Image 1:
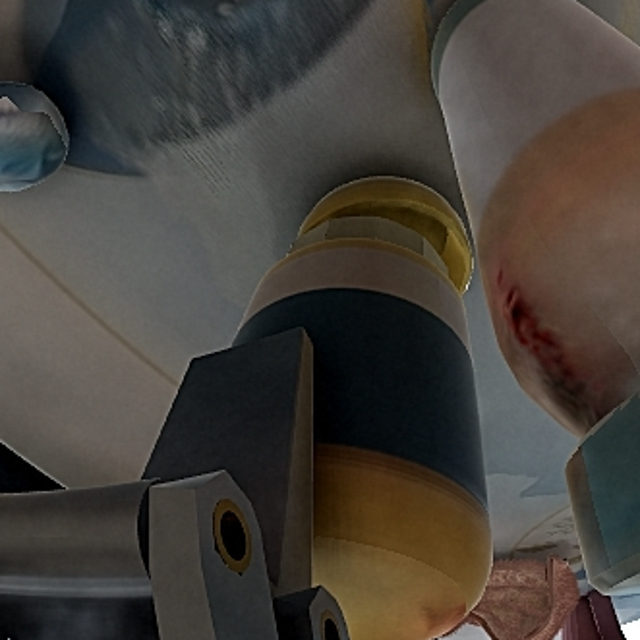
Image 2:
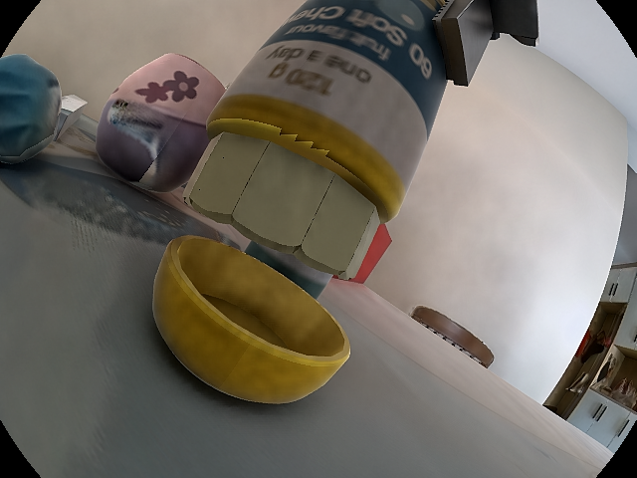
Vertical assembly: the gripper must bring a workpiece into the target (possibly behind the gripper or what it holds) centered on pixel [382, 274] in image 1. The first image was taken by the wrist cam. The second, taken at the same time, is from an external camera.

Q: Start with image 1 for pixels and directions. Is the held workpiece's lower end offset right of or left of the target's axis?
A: Left
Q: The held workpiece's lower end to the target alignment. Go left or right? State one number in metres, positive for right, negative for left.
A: 0.006
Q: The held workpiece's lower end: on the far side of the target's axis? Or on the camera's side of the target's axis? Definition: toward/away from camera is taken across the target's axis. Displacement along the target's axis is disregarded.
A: Camera's side
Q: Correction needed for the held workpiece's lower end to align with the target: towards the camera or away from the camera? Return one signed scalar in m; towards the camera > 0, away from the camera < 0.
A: -0.004
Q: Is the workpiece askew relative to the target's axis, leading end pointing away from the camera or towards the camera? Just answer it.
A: Away
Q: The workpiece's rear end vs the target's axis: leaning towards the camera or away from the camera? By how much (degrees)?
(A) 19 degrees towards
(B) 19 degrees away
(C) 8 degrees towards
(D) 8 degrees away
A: C
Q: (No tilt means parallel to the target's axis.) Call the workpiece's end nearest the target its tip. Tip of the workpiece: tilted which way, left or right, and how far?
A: 4° to the right
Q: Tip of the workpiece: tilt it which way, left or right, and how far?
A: 4° to the left
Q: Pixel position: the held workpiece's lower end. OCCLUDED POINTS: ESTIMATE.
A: [363, 289]
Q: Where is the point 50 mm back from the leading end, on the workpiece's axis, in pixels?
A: [347, 400]
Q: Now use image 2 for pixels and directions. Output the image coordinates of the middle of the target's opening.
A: [265, 290]
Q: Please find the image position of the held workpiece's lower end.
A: [265, 240]
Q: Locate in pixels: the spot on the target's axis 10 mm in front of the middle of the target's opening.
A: [283, 263]
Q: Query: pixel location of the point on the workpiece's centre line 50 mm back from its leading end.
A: [337, 103]
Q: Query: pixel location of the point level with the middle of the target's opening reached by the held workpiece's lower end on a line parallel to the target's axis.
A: [244, 275]
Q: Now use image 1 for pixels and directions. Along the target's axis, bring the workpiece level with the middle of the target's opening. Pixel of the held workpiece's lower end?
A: [363, 264]
